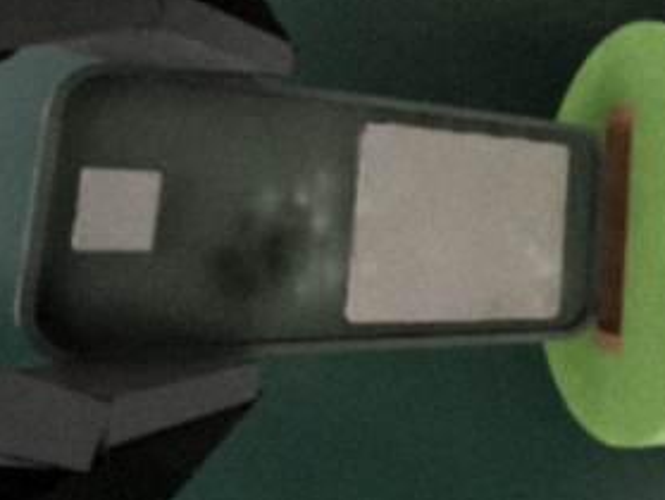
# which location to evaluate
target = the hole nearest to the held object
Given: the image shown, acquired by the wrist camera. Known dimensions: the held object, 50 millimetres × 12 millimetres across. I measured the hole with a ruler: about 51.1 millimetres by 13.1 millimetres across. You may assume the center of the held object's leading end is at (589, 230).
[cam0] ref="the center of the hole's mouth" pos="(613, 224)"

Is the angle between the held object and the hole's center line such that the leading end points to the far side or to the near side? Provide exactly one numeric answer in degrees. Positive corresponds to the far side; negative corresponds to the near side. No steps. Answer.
10

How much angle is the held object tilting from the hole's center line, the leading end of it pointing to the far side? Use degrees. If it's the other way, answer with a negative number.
10

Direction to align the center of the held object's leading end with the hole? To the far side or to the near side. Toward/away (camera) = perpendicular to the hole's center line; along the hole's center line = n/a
Near side

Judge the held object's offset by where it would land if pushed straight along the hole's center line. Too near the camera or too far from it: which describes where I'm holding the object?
Too far from it.

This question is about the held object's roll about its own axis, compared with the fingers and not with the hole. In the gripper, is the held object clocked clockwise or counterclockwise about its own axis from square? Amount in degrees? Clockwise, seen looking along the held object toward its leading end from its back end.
Clockwise, 1°

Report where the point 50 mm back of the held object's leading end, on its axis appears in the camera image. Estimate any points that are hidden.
(397, 222)

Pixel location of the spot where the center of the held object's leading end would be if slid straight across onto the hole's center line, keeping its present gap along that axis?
(599, 223)

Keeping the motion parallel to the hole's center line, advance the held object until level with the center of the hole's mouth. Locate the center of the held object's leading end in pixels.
(603, 231)
